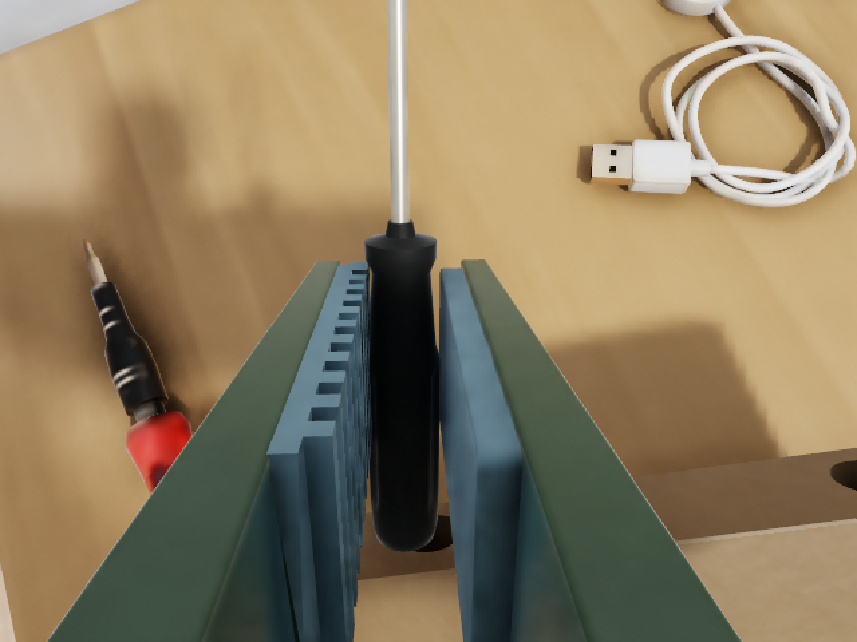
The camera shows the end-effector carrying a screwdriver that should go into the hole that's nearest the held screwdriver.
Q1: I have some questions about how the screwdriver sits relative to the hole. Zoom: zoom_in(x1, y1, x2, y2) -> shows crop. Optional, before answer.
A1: zoom_in(210, 132, 720, 642)
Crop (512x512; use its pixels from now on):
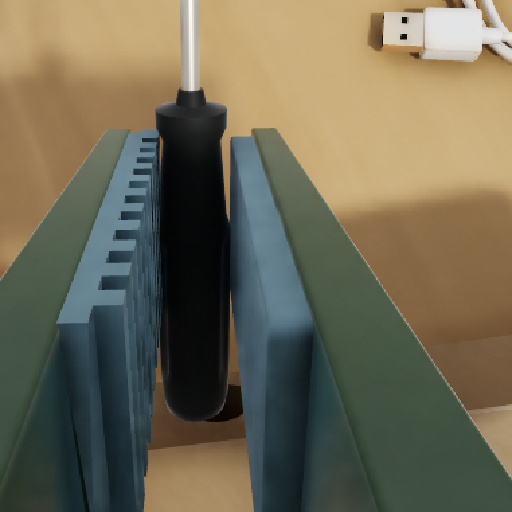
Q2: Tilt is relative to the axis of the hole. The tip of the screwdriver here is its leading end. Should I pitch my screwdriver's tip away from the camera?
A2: No.
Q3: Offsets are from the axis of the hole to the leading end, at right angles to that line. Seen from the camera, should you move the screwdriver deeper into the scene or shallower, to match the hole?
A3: Deeper
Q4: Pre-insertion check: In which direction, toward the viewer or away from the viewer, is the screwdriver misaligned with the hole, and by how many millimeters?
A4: Toward the viewer, 10.5 mm
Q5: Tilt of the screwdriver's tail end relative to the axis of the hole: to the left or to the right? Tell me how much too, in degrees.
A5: right, 8°
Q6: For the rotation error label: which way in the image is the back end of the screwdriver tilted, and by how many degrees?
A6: Right, 8°
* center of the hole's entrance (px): [222, 402]
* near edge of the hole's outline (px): [226, 420]
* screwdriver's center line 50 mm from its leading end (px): [190, 89]
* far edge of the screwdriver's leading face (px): [193, 384]
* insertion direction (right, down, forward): [0.17, 0.96, 0.22]
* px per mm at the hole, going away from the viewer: 3.2
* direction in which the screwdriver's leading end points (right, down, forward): [0.00, 0.93, 0.38]
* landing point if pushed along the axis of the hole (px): [203, 445]
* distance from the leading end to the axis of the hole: 11.4 mm
